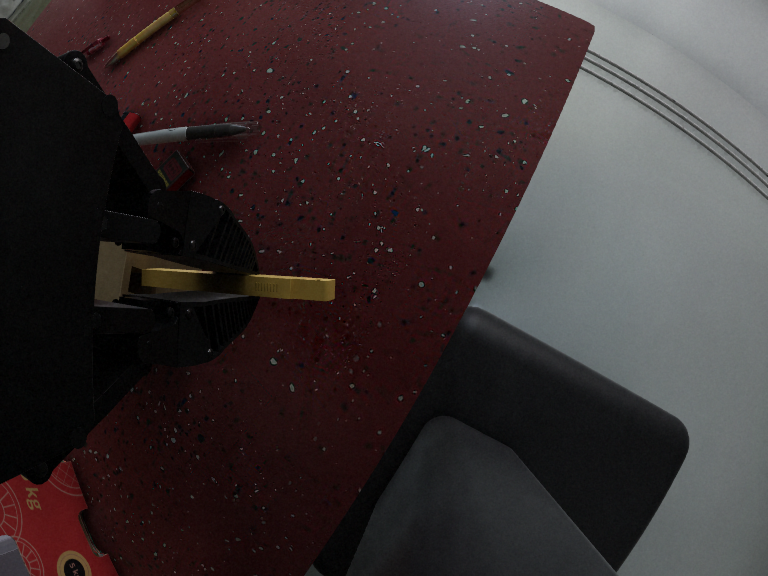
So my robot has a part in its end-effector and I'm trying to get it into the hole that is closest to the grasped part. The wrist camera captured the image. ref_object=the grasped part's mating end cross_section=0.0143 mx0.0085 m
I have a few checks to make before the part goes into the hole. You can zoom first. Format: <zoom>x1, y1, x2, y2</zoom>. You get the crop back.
<zoom>100, 200, 250, 350</zoom>
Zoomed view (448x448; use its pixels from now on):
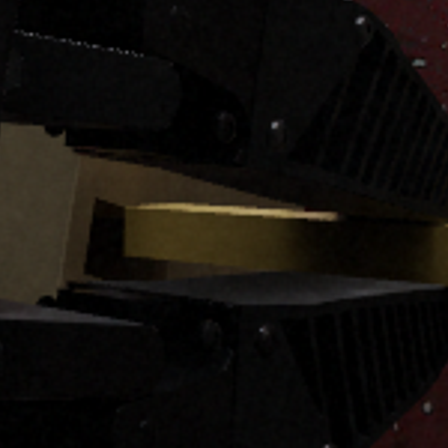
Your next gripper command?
Tilt the part's tail end 2° to the far side, pivoting on its leading end. Twist it 14° clockwise, as seen from its tail end. Shift the part 3.3 mm toward the bottom of the picture and 3.6 mm to the near side. Then slide it straight in.
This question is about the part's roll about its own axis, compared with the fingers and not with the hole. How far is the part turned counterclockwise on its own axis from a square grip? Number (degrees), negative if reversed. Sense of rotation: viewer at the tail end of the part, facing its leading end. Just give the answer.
6
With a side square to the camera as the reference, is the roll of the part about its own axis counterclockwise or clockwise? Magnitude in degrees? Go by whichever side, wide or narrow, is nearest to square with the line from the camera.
Counterclockwise, 6°
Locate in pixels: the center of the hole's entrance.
(123,246)
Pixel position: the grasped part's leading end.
(149,228)
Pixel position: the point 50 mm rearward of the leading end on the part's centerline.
(375,246)
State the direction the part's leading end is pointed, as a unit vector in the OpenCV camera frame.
[-0.98, -0.07, 0.17]
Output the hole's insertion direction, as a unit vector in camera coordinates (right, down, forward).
[-0.99, -0.05, 0.13]
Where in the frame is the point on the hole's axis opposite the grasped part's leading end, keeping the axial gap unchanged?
(135,246)
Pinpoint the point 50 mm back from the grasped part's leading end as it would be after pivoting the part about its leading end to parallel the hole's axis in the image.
(382,241)
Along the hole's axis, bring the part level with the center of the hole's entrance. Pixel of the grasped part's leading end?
(137,228)
